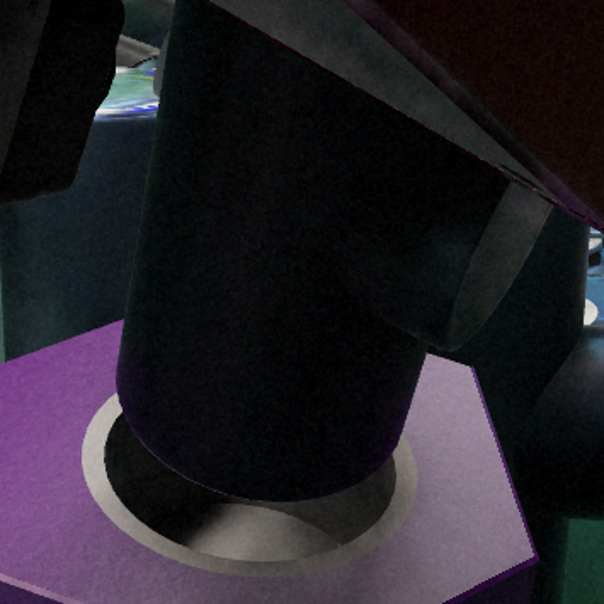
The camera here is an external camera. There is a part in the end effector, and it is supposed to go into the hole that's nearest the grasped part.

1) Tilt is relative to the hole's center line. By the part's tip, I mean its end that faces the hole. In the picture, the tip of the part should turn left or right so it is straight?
right
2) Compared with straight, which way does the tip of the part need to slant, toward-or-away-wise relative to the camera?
Toward the camera
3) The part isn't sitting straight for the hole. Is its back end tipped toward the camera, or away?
Toward
